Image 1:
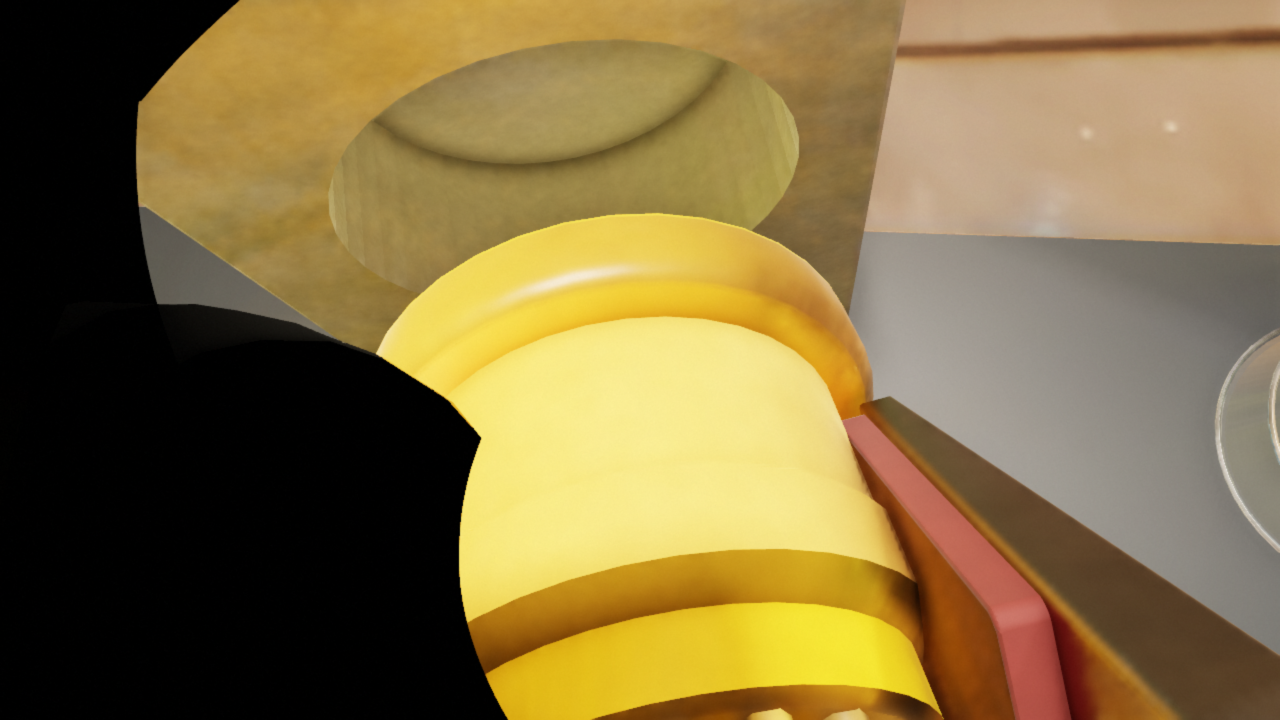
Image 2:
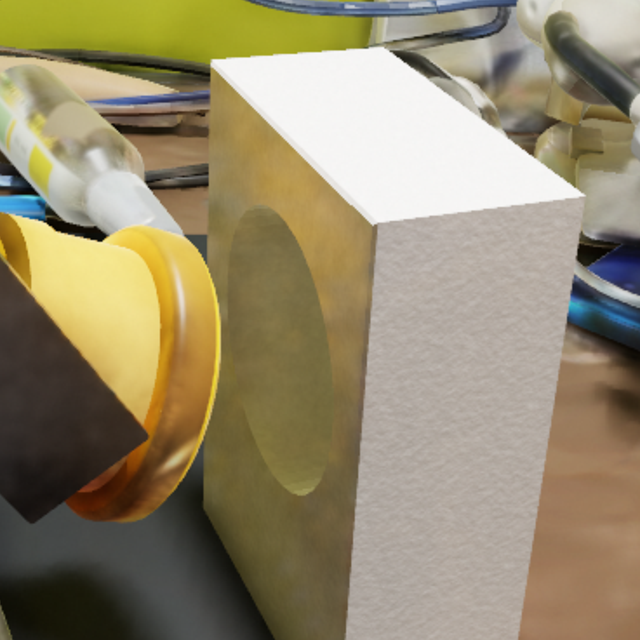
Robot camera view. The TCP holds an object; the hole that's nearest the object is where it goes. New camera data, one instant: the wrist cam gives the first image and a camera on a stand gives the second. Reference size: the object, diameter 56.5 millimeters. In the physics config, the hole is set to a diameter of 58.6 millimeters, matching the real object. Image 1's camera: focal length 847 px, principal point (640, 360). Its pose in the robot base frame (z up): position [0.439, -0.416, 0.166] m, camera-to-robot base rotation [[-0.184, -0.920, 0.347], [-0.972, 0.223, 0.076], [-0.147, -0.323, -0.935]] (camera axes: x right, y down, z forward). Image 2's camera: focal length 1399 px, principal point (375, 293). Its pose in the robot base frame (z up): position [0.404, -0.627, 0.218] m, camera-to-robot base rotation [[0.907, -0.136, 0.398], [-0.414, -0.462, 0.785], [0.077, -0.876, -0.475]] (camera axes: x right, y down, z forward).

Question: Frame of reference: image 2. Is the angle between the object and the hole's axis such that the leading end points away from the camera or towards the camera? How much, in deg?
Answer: 15° away
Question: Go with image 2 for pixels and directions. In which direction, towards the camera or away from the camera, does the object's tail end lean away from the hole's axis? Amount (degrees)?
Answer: 15° towards
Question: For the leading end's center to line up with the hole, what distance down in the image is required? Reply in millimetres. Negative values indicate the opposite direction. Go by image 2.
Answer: -1
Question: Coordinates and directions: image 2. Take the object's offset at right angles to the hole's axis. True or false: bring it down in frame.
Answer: False
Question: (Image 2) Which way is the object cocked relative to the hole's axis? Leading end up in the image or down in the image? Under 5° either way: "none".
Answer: Down
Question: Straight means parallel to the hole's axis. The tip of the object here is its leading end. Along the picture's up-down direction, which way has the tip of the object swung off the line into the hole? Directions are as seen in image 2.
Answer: Downward
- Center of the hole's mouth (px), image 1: (572, 205)
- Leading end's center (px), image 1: (615, 397)
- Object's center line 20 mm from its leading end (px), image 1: (642, 544)
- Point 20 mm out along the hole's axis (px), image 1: (598, 348)
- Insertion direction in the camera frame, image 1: [-0.18, -0.92, 0.35]
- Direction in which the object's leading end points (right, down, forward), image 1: [-0.16, -0.72, 0.67]
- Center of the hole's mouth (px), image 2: (275, 350)
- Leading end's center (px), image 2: (150, 376)
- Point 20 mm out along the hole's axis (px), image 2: (179, 365)
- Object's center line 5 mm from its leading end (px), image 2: (126, 372)
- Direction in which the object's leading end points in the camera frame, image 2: [0.79, 0.18, 0.58]
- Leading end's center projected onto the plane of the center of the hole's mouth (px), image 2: (276, 355)
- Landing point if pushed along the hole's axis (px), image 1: (579, 207)
